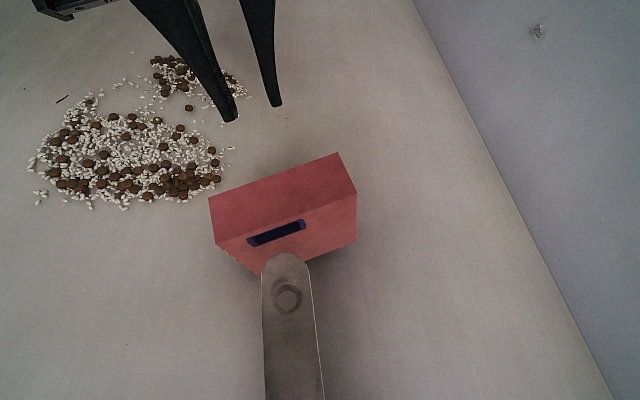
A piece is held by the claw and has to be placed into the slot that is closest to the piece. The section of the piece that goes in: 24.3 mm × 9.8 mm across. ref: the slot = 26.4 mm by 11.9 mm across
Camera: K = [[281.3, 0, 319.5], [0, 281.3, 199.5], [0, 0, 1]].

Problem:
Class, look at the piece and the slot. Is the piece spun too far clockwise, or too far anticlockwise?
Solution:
clockwise

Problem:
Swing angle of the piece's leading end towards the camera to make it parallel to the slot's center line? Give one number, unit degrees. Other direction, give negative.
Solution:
1

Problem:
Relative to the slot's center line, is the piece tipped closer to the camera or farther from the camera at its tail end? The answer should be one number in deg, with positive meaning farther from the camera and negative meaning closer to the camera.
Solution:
-1

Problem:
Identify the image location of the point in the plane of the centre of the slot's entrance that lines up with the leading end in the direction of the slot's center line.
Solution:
(277, 233)

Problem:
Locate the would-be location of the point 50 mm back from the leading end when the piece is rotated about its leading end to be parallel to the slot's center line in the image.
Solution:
(313, 356)

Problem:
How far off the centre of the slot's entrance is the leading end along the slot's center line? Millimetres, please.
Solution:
12.9 mm

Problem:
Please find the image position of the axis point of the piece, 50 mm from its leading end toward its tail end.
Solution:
(292, 362)

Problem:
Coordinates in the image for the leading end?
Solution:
(283, 254)

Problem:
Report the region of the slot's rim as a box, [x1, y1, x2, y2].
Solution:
[251, 220, 301, 245]

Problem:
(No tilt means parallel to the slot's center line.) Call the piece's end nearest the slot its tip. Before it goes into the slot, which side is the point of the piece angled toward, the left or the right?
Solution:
It's angled toward the right.

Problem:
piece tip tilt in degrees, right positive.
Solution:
11

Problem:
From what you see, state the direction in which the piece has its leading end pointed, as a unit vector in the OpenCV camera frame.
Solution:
[-0.14, -0.84, 0.52]

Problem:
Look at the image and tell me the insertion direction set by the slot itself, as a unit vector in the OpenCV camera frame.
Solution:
[-0.33, -0.82, 0.47]

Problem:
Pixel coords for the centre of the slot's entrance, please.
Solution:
(277, 233)
